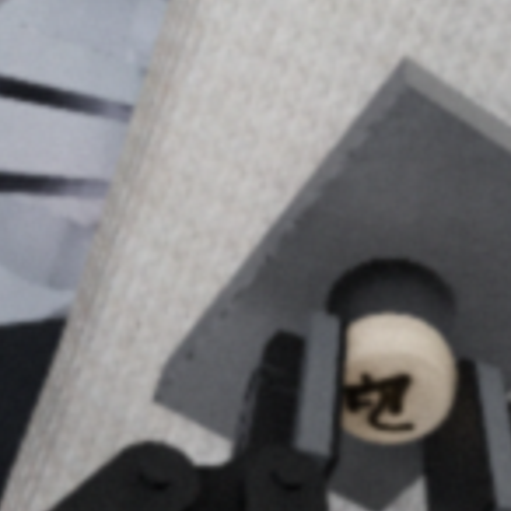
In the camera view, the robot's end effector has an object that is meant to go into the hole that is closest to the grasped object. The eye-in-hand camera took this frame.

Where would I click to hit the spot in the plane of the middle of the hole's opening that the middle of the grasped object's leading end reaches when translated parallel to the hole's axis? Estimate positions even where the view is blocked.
(389,321)
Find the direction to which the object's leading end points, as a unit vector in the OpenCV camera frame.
[0.02, -0.50, 0.86]
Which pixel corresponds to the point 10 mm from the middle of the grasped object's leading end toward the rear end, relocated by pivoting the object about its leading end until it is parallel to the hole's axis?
(387,395)
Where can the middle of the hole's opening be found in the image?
(391,311)
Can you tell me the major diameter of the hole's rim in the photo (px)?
130 px
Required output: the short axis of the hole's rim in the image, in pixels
103 px
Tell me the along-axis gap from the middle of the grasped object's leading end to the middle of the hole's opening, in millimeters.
11.5 mm
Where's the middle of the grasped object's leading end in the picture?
(388,359)
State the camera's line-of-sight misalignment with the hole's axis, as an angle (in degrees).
38.1°
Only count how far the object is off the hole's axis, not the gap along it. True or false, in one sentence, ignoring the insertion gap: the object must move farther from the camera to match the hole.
False, it must not move farther from the camera.
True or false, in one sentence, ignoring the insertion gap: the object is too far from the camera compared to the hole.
True, it is too far from the camera.
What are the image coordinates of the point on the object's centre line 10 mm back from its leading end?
(389,395)
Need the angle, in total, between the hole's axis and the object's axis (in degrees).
1.7°
